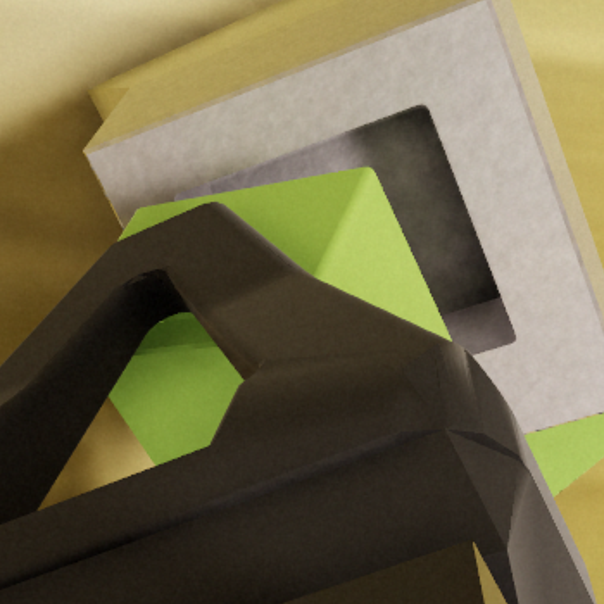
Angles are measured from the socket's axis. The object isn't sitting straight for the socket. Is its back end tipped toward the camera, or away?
Away
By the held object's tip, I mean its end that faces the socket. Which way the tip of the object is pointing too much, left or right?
It points too much to the right.
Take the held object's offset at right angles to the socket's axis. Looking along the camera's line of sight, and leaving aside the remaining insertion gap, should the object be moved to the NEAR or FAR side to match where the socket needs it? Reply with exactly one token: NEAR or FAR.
FAR
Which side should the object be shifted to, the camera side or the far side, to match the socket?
The far side, 0.8 mm.
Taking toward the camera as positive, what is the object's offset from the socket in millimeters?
0.8 mm
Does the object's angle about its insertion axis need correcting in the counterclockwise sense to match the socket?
Yes.
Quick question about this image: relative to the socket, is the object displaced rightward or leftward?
It's displaced leftward.
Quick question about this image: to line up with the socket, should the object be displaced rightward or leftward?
It should be displaced rightward.
